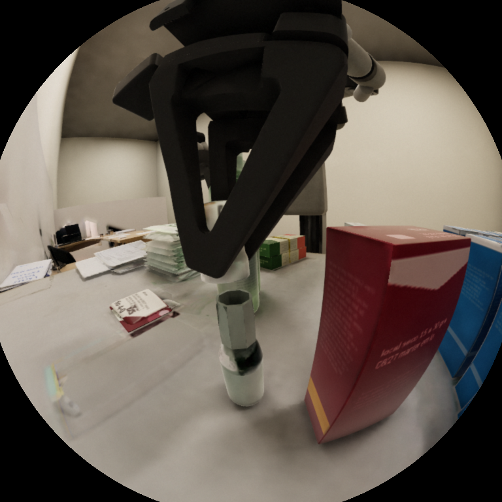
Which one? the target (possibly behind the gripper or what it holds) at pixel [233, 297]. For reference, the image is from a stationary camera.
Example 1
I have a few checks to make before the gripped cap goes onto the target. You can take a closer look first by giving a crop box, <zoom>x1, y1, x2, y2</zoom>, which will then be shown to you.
<zoom>140, 180, 320, 360</zoom>
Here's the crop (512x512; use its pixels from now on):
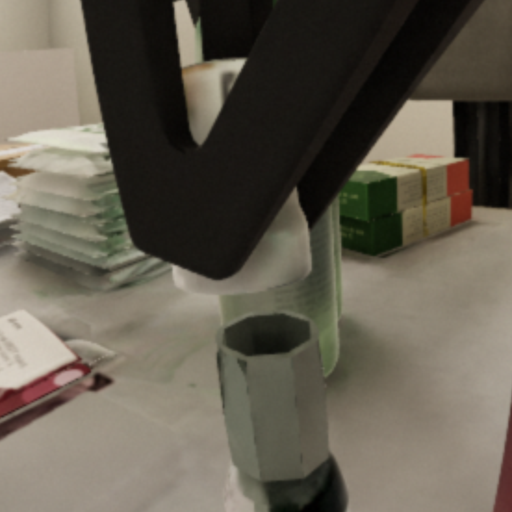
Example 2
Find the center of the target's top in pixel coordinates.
[266, 333]
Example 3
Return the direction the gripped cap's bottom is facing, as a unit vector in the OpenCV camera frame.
[0.09, 0.99, 0.06]
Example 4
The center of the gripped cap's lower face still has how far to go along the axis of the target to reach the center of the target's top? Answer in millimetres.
10.0 mm
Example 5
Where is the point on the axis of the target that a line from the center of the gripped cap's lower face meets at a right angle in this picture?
[260, 273]
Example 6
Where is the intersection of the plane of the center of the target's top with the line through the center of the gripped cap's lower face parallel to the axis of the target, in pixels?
[250, 338]
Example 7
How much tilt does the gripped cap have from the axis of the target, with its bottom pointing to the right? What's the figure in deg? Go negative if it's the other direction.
1
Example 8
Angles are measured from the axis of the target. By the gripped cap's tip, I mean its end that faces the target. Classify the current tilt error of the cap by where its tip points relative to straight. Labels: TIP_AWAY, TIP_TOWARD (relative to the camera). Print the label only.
TIP_TOWARD
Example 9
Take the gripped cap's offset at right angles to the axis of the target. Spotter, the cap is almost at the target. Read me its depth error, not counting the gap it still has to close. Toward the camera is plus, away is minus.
+1.2 mm
